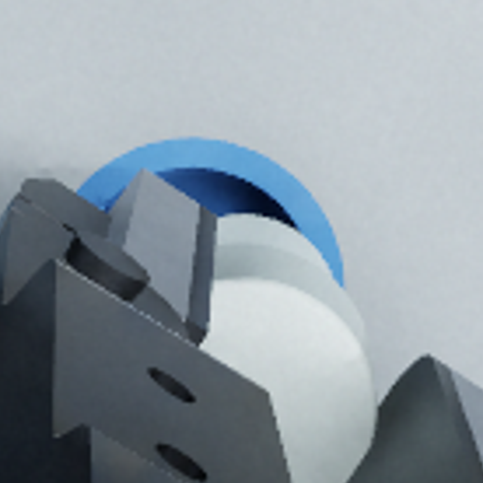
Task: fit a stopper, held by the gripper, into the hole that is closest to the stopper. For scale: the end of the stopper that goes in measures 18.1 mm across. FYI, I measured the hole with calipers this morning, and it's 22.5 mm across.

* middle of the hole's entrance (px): (192, 288)
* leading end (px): (242, 303)
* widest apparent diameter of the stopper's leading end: 188 px
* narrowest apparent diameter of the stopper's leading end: 180 px
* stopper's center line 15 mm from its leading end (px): (242, 352)
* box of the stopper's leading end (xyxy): [148, 211, 336, 393]
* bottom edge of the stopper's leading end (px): (242, 393)
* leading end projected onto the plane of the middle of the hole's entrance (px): (243, 283)
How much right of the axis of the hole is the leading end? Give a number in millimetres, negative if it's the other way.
4.7
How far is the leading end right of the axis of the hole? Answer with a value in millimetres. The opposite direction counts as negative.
4.7
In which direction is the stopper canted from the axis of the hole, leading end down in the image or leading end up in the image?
up
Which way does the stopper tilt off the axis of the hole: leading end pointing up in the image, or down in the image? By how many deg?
4° up
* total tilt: 4°
